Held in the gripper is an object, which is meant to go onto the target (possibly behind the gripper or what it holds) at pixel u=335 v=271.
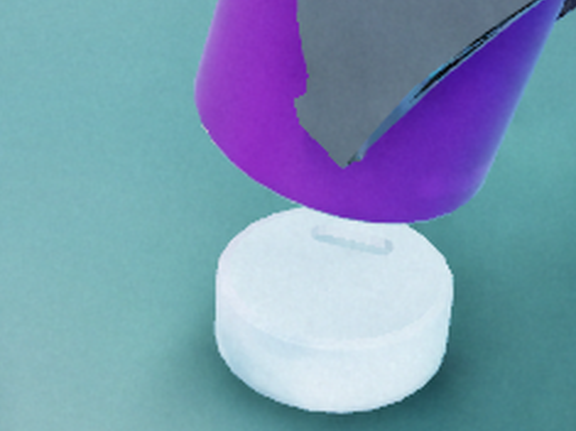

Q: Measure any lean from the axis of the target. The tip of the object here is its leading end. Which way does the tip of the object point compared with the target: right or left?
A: Left

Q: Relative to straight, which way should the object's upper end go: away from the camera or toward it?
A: Its upper end should go away from the camera.

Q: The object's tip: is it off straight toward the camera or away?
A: Away, by 4°.

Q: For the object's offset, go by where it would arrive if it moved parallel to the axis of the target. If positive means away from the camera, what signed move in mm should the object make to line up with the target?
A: +2.4 mm

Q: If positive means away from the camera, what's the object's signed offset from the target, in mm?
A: -2.4 mm
